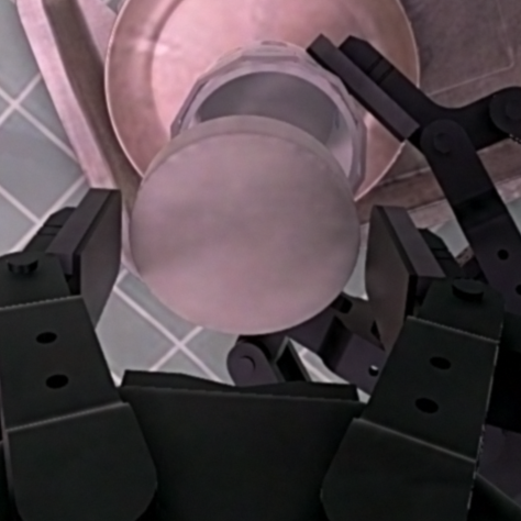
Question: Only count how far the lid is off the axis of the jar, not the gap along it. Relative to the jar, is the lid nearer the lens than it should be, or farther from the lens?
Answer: Farther
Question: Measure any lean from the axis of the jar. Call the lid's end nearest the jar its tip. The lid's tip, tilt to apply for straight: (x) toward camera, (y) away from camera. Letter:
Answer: y
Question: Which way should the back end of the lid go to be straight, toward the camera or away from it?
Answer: Toward the camera, by 8°.
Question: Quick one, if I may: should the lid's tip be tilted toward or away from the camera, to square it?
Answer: Away
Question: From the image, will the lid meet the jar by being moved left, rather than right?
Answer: No
